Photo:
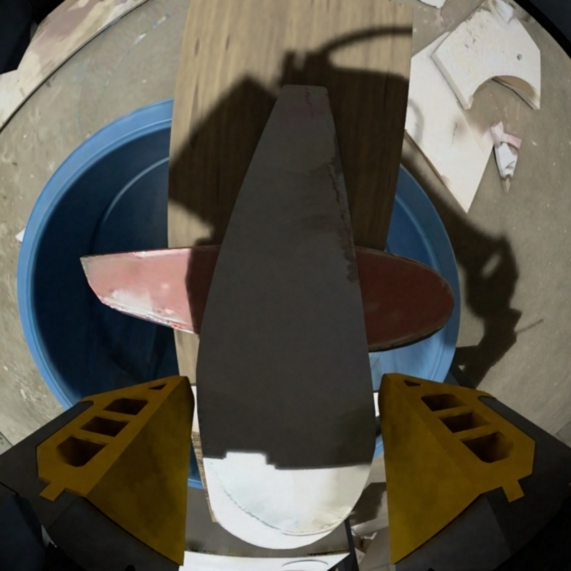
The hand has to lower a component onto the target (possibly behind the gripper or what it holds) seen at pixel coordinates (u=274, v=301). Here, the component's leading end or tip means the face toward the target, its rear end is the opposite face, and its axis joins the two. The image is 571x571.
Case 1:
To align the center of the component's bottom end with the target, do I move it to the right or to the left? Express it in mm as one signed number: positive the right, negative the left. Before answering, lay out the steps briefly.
Leading end at x=290, y=378, target at x=274, y=301
Gap along the axis ≈ 46.3 mm
Pushed straight on, it lands at x=284, y=311
Its miss has a component of 8.8 px to the right
Scale that way ≈ 2.16 px/mm
Offset = 8.8 / 2.16 = 4.1 mm
Answer: -4.1
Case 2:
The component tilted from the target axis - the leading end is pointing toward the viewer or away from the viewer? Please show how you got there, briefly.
Leading end at x=290, y=378
10 mm back along its center line: x=290, y=391
If it were straight, that would be at x=292, y=399
The difference has a component of 7.0 px toward the viewer
At about 2.26 px/mm, that's 7.0 / 2.26 = 3.1 mm
Its rear end leans asin(3.1 / 10) = 18° that way, so its leading end points away from the viewer
Answer: away
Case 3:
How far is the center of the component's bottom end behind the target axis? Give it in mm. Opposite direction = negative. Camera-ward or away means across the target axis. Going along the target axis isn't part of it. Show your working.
Leading end at x=290, y=378, target at x=274, y=301
Gap along the axis ≈ 46.3 mm
Pushed straight on, it lands at x=284, y=311
Its miss has a component of 11.2 px away from the viewer
Scale that way ≈ 1.91 px/mm
Offset = 11.2 / 1.91 = 5.9 mm
Answer: 5.9
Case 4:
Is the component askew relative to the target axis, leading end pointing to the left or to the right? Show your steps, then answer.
Leading end at x=290, y=378
10 mm back along its center line: x=290, y=391
If it were straight, that would be at x=292, y=399
The difference has a component of 1.5 px to the left
At about 3.3 px/mm, that's 1.5 / 3.3 = 0.5 mm
Its rear end leans asin(0.5 / 10) = 3° that way, so its leading end points to the right
Answer: right
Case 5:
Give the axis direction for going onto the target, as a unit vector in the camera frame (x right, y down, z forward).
[-0.05, -0.40, 0.91]
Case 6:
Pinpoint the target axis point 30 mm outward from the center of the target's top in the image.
x=275, y=337
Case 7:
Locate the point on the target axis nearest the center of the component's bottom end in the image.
x=277, y=365
